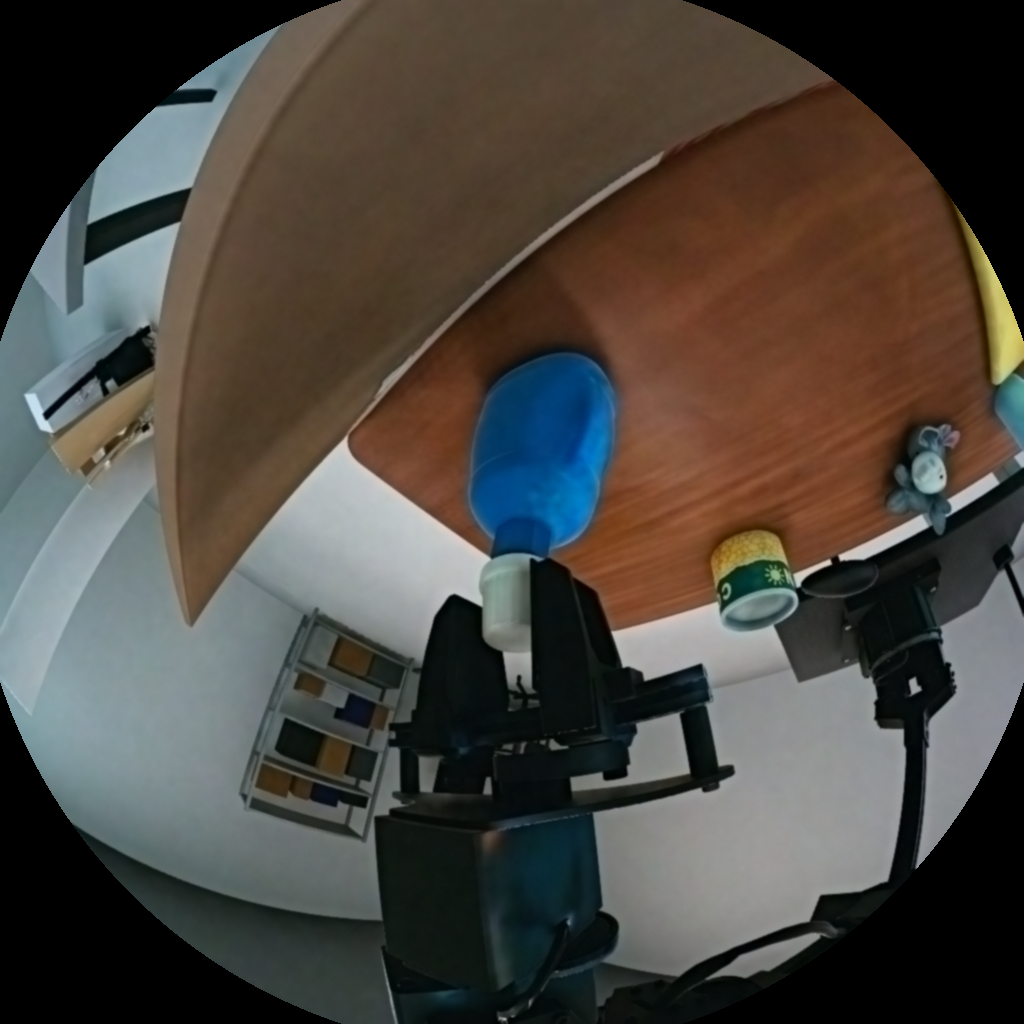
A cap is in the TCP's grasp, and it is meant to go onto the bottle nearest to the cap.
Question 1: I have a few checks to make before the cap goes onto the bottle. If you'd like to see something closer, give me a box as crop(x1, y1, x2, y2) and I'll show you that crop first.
crop(430, 500, 600, 670)
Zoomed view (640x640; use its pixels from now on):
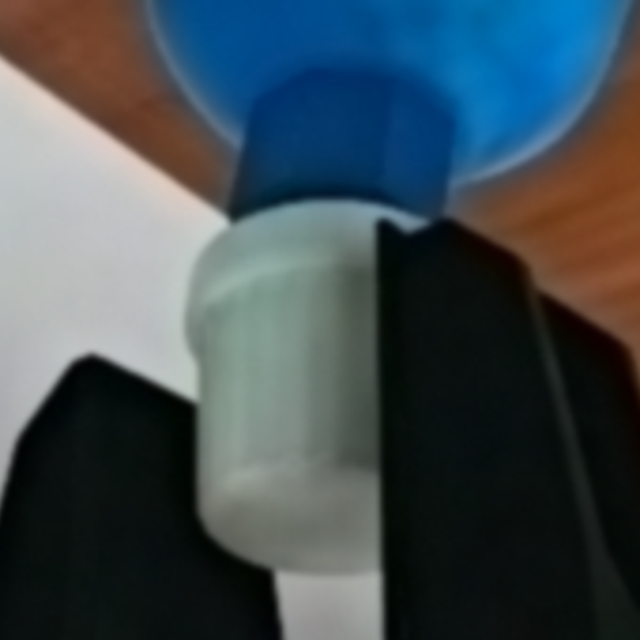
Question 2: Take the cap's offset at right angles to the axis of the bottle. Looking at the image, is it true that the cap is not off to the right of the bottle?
No
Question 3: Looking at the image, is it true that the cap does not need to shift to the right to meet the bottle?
Yes
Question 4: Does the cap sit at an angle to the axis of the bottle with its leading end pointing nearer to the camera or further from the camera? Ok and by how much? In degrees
further, 6 degrees
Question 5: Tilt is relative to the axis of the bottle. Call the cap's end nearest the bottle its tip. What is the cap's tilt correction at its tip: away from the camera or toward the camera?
The tip needs 6° toward the camera.
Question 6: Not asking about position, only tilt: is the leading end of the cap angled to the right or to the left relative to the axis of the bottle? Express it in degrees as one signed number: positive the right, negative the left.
-7
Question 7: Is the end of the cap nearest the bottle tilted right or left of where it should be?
left
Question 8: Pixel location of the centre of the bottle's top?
(335, 247)
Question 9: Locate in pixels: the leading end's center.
(334, 288)
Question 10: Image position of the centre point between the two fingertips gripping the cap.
(311, 374)
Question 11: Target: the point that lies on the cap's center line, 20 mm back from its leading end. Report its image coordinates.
(329, 486)
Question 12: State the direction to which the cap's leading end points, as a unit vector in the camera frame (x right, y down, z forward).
[0.03, -0.68, 0.73]
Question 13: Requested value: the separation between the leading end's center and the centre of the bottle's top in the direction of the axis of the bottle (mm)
4.3 mm
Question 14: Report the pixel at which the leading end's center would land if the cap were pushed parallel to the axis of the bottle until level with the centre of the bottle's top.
(341, 249)
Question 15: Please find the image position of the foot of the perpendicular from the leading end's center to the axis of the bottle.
(327, 286)
